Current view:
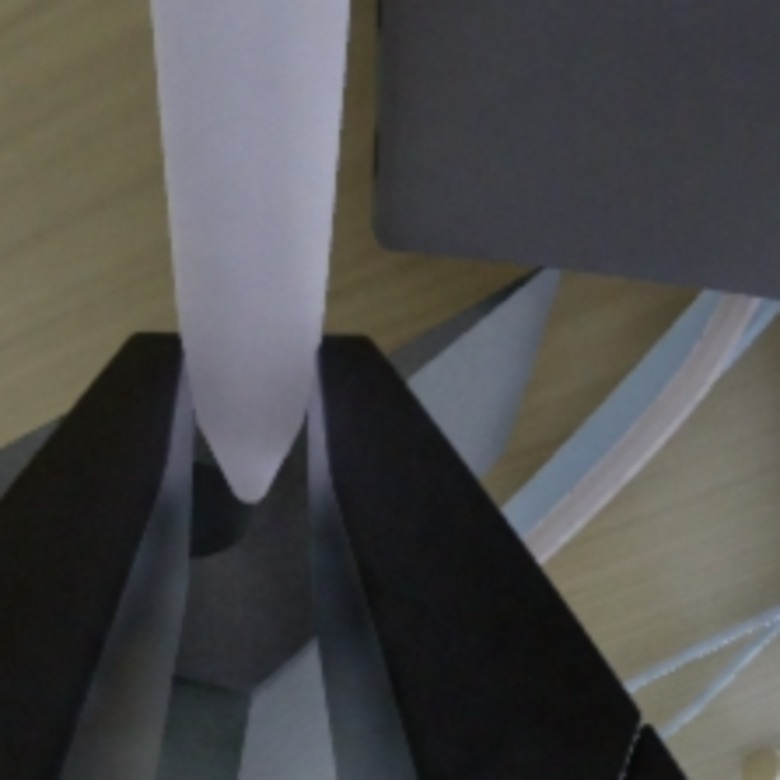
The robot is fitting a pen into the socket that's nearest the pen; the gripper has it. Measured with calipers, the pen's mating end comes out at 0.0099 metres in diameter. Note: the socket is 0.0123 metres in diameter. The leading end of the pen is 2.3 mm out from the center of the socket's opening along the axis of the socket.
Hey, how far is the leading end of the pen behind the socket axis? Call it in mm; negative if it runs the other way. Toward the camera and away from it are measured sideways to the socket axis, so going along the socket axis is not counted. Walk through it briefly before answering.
Leading end at [249, 487], socket at [184, 507]
Gap along the axis ≈ 2.3 mm
Pushed straight in, it lands at [247, 505]
Its miss has a component of 6.5 px away from the viewer
Scale that way ≈ 7.8 px/mm
Offset = 6.5 / 7.8 = 0.8 mm
Answer: +0.8
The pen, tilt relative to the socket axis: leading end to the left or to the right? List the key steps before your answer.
Leading end at [249, 487]
30 mm back along its center line: [251, 241]
If it were straight, that would be at [284, 176]
The difference has a component of 29.8 px to the left
At about 15.09 px/mm, that's 29.8 / 15.09 = 2.0 mm
Its rear end leans asin(2.0 / 30) = 4° that way, so its leading end points to the right
Answer: right
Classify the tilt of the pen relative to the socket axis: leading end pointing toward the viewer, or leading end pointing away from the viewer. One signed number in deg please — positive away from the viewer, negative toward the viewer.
+15
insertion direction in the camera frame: [-0.06, 0.77, 0.63]
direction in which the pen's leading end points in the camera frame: [0.02, 0.58, 0.81]
